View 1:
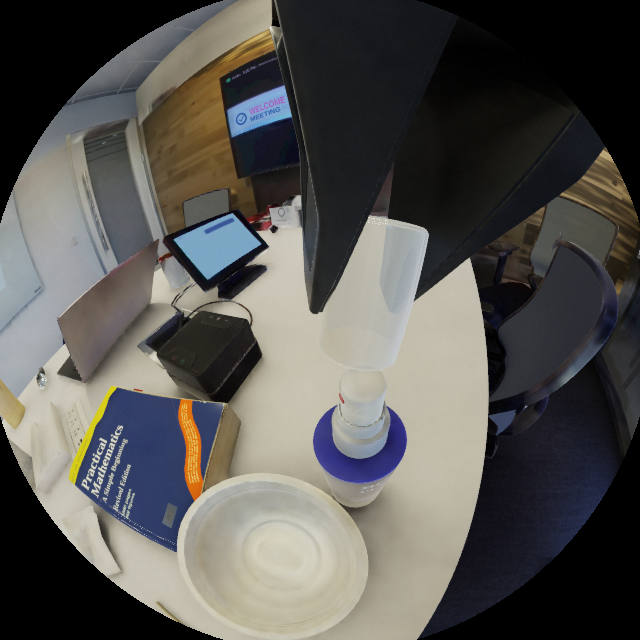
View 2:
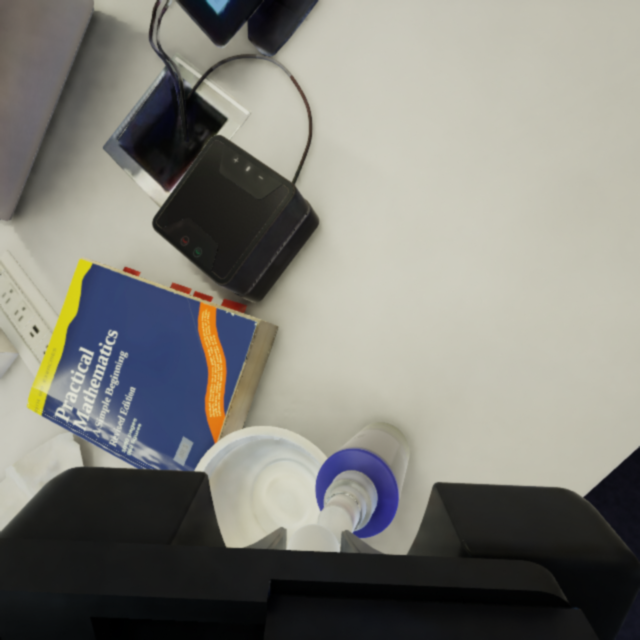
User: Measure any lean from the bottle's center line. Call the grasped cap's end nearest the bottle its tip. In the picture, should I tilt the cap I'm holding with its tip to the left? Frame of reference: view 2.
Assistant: No

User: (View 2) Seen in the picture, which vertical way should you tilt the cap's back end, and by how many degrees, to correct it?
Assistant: Down, 7°

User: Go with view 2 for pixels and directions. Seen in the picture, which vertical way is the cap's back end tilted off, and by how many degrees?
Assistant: Up, 7°

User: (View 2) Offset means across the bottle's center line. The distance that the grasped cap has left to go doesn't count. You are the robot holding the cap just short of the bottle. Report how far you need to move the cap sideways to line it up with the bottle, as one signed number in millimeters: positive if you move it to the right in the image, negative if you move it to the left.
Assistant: +3.5 mm

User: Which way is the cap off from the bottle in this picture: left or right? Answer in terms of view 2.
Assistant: left

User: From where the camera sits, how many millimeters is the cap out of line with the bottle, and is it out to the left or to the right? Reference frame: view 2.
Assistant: 3.5 mm, to the left

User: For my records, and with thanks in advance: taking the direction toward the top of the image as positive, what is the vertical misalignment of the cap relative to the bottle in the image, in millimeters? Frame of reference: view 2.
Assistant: -3.1 mm
